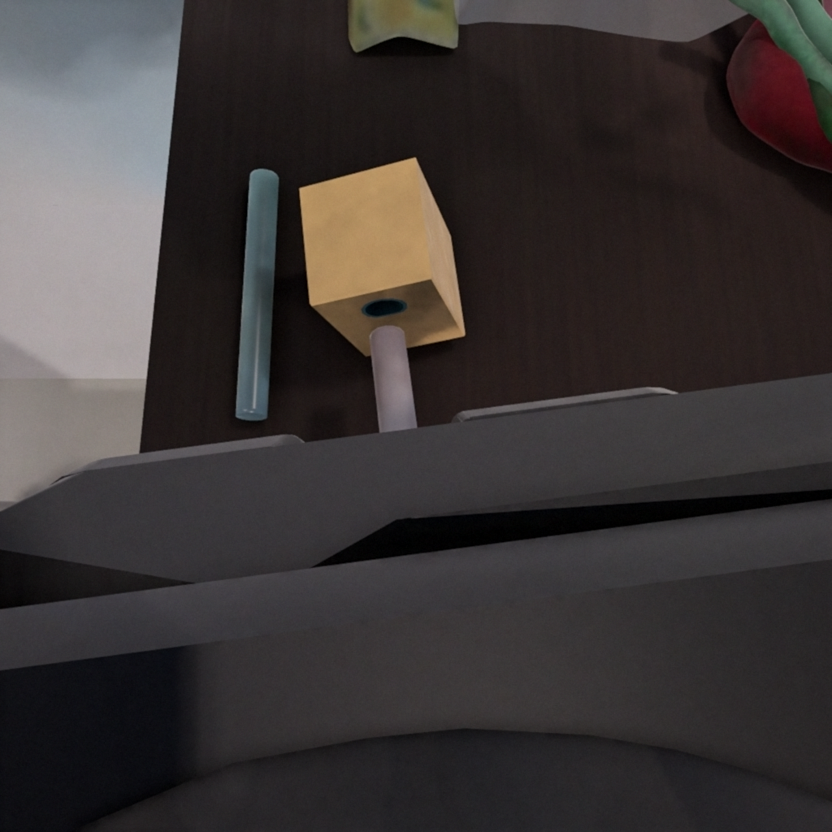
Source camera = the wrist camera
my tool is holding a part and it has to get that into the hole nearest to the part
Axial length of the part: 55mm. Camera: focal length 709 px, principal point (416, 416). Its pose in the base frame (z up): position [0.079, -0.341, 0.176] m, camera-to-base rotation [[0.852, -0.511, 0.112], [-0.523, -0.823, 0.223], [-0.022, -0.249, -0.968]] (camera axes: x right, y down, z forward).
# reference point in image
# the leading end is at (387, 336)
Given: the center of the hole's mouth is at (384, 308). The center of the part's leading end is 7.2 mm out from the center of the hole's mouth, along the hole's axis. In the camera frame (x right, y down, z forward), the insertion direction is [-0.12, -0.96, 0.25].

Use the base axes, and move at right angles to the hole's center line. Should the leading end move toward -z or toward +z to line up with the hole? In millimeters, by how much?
1.6 mm -z
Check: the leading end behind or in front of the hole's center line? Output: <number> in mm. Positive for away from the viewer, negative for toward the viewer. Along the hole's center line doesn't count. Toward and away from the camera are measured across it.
-1.6
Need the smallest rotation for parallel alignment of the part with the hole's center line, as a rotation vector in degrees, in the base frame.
[13, -6, 0]
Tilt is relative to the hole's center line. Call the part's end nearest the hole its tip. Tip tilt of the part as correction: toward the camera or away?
As correction, the tip should be tilted 14° toward the camera.
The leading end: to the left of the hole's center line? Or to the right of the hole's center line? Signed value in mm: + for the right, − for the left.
-0.1
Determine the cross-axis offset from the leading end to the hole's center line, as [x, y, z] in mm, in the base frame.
[0.1, 0.0, -1.6]
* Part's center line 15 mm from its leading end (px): (394, 395)
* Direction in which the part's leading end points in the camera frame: [-0.12, -0.87, 0.48]
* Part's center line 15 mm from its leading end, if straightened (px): (394, 402)
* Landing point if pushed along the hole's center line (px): (383, 305)
